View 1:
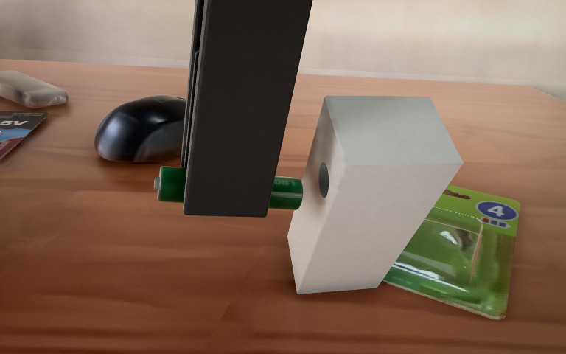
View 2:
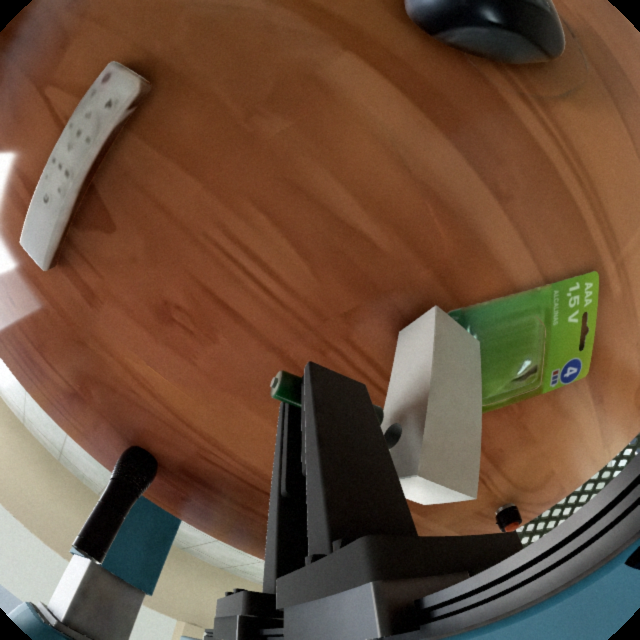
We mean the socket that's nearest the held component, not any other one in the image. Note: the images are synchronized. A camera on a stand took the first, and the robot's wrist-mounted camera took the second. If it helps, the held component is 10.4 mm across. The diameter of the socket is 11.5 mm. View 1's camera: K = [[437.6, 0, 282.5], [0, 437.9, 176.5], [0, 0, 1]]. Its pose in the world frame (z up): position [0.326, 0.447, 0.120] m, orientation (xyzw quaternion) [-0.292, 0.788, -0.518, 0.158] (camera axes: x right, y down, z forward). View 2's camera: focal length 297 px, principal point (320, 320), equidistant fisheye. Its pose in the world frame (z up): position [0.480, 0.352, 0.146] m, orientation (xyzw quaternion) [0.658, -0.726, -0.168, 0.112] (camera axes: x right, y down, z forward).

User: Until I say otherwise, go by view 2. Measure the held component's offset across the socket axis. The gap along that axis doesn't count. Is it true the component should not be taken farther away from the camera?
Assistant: Yes
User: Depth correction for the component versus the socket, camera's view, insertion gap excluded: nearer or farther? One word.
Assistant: nearer
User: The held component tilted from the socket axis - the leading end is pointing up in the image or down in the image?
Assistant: Up
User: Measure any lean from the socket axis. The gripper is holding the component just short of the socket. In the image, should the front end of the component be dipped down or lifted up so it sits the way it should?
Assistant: down
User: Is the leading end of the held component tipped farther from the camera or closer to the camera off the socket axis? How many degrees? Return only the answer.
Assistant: 5° farther
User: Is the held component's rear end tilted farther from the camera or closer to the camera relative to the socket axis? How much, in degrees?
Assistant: 5° closer
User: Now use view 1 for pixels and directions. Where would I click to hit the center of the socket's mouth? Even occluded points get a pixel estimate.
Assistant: (323, 180)
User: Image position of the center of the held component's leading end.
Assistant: (297, 194)
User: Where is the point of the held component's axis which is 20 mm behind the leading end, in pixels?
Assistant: (237, 189)
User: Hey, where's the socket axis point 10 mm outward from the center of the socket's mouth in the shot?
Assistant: (293, 180)
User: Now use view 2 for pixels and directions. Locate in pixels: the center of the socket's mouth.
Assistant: (391, 436)
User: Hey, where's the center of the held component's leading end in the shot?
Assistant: (376, 419)
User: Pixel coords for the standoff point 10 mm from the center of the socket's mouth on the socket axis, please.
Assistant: (372, 426)
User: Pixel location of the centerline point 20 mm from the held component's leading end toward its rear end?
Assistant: (333, 404)
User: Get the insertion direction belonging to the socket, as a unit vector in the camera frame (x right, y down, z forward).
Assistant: [0.82, 0.54, 0.18]
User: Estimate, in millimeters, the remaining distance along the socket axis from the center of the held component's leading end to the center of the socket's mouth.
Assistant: 8.0 mm
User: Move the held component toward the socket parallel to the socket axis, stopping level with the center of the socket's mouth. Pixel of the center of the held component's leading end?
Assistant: (390, 426)
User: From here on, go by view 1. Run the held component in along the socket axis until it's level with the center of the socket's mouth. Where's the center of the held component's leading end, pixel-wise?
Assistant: (321, 193)
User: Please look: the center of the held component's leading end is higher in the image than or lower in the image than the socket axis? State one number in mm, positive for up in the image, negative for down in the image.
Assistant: -4.3
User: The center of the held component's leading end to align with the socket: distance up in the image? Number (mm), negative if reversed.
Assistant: 4.3
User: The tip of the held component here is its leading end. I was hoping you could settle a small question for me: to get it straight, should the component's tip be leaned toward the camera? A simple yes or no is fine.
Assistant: Yes
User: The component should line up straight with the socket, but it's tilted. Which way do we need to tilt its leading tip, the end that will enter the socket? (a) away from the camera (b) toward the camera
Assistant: b
